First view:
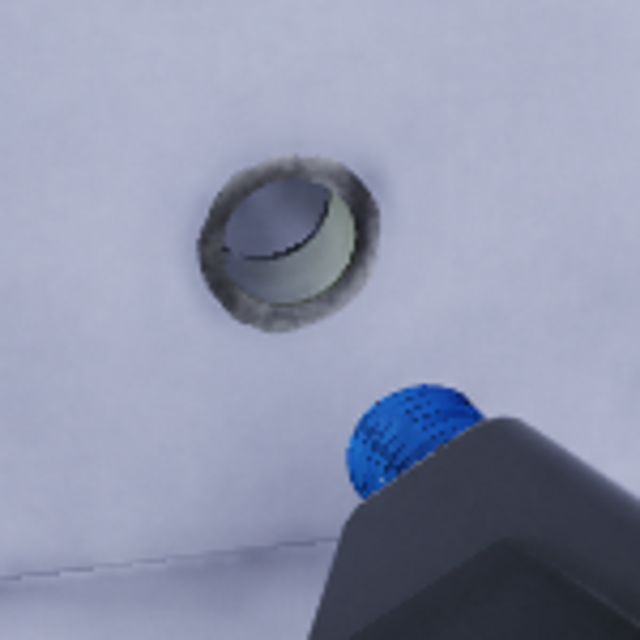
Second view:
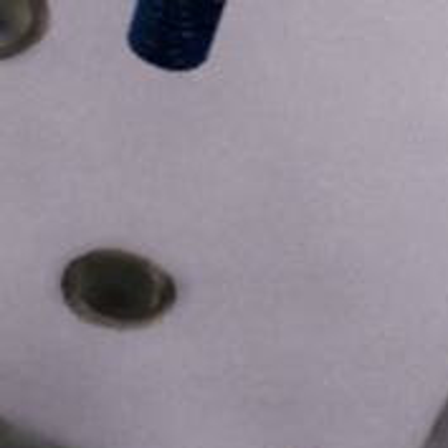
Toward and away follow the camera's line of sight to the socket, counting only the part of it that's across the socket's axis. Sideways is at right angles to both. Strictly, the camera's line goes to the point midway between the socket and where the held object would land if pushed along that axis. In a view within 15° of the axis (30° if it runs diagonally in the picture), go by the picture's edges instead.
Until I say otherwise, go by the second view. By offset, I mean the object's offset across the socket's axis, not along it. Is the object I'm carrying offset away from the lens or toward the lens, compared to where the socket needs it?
It's offset away from the lens.
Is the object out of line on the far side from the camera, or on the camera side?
On the far side from the camera, 1.8 mm.
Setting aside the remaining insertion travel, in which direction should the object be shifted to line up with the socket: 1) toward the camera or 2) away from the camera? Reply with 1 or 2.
1
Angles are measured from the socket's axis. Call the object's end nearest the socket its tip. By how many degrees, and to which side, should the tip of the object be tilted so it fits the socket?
5° to the right
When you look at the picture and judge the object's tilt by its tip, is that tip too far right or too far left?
The tip is too far left.
